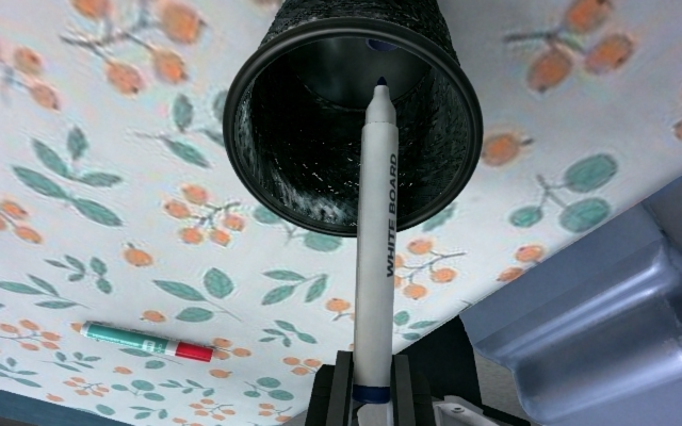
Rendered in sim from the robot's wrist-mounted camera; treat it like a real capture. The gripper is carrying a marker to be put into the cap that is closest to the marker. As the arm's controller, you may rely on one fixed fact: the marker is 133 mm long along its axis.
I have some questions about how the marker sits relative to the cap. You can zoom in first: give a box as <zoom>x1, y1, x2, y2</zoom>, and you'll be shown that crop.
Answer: <zoom>300, 0, 460, 160</zoom>
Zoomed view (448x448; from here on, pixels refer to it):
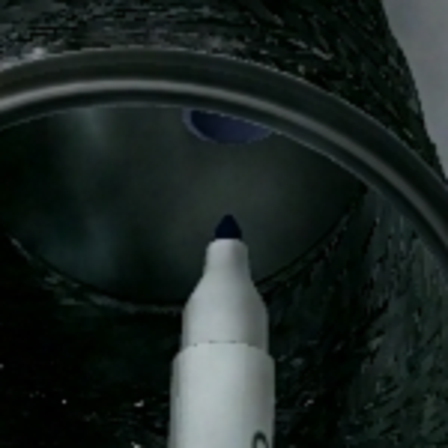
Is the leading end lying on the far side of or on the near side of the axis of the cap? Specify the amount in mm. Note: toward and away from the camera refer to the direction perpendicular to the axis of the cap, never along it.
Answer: 2.8 mm to the far side
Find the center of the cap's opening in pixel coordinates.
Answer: [232, 115]
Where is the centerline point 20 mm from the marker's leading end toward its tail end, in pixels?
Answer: [224, 330]
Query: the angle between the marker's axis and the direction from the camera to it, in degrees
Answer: 55
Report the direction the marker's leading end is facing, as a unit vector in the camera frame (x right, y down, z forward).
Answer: [0.06, -0.96, 0.28]
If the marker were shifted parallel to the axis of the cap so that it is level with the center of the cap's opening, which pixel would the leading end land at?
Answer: [231, 126]
